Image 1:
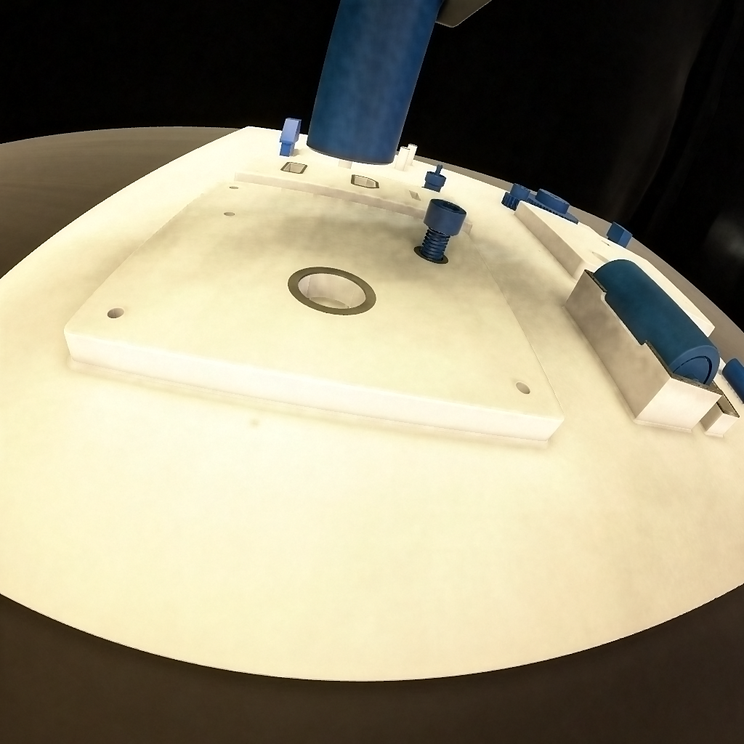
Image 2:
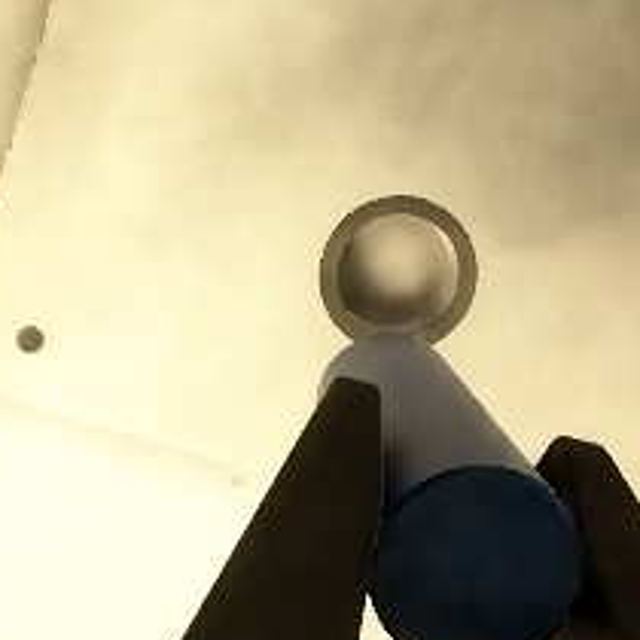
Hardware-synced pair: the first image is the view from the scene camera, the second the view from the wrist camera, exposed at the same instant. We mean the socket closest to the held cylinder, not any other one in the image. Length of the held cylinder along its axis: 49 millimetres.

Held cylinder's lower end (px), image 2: (386, 402)
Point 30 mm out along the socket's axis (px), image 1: (362, 171)
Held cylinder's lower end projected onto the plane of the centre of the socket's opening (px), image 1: (313, 308)
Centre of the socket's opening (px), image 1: (332, 288)
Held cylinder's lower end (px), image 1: (349, 153)
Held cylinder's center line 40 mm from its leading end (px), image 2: (453, 528)
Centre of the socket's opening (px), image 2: (398, 275)
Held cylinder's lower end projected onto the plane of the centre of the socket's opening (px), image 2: (349, 337)
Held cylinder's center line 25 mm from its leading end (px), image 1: (383, 25)
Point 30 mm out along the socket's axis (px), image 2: (439, 317)
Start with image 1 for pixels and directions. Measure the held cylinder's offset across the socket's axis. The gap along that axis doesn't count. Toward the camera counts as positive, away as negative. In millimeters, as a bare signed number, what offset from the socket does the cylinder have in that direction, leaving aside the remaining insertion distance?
10.4
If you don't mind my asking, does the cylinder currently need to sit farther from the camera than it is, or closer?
farther
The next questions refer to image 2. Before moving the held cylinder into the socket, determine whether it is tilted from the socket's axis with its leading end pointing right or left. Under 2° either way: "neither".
neither
